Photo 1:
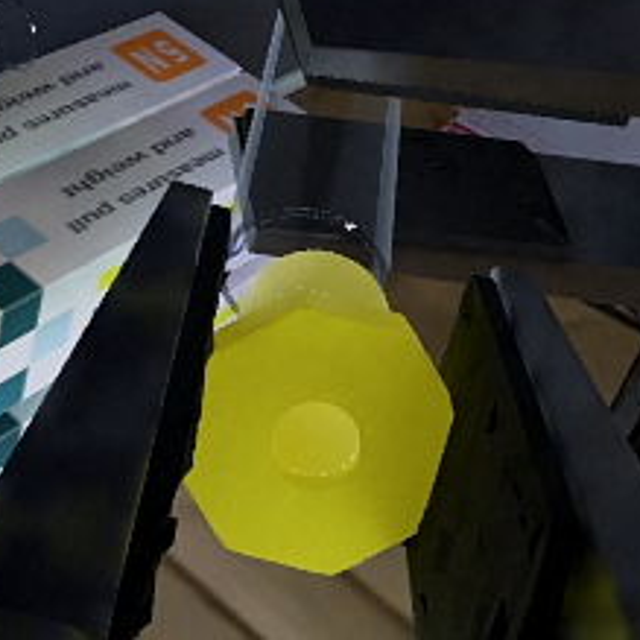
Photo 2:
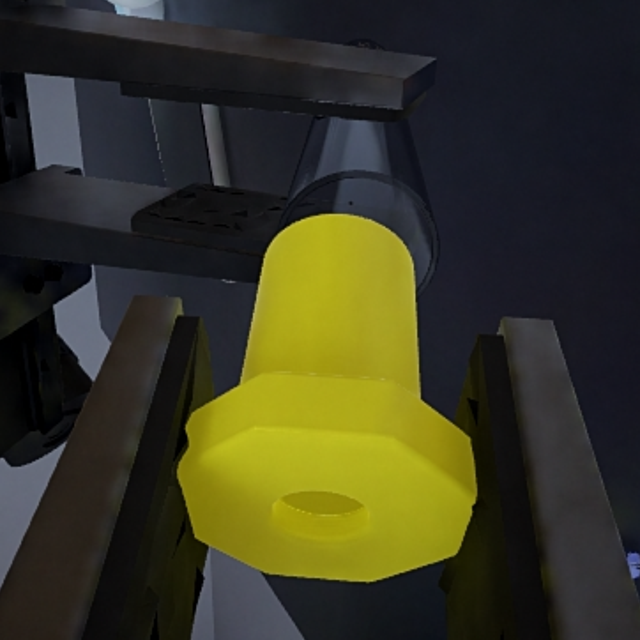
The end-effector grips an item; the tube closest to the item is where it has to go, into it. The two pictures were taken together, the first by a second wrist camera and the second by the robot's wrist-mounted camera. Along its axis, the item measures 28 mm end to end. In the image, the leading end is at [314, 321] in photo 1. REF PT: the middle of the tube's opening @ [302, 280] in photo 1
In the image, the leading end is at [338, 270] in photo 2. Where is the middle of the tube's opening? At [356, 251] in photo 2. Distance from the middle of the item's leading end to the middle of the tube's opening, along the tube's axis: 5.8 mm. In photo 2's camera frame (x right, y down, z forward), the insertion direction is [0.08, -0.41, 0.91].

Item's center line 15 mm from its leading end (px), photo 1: [314, 380]
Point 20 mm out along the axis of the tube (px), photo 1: [282, 413]
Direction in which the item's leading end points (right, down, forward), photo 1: [-0.02, -0.20, 0.98]
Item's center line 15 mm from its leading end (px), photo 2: [330, 381]
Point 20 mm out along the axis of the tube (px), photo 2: [354, 334]
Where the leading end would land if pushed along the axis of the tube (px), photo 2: [339, 249]
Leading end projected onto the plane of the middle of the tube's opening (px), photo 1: [318, 285]
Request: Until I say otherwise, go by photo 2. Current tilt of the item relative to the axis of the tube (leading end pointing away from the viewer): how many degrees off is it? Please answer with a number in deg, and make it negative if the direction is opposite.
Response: -20
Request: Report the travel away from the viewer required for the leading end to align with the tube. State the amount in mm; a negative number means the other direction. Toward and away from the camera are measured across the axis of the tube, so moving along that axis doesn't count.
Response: 0.1
